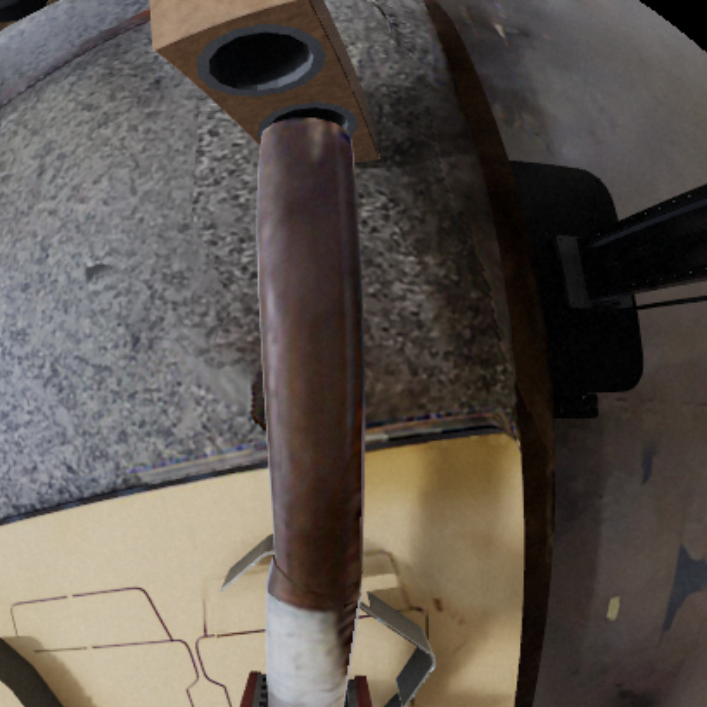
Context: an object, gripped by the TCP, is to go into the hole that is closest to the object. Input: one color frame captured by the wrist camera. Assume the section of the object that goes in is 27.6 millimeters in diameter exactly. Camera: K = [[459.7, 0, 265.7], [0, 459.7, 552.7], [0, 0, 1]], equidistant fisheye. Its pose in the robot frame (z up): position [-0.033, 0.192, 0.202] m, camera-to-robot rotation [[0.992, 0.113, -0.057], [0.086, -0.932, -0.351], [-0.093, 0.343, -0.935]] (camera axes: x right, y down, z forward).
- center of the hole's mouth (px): (261, 63)
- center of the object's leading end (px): (306, 138)
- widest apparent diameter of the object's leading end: 91 px
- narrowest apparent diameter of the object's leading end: 41 px
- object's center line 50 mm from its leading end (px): (309, 292)
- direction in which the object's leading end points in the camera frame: [-0.01, -0.94, -0.34]
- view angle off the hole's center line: 49 degrees
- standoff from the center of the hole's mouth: 25.2 mm
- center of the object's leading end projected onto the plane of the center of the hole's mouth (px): (294, 78)
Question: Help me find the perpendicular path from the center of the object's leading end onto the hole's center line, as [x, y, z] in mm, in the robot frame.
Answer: [-8.6, -1.8, 9.8]
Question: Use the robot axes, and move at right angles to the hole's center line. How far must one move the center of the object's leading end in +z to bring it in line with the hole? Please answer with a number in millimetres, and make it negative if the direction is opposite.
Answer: +9.8
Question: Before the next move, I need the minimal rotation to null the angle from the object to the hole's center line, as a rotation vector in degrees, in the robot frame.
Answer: [0, 0, 6]
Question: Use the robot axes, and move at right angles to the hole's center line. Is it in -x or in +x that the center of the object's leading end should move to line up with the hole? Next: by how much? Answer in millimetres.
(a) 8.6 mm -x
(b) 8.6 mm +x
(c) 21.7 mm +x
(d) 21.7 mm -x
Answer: a
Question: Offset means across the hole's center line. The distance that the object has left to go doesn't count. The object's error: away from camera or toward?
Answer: Away from the camera.
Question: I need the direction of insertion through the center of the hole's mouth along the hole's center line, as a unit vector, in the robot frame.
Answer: [-0.21, 0.98, 0.00]
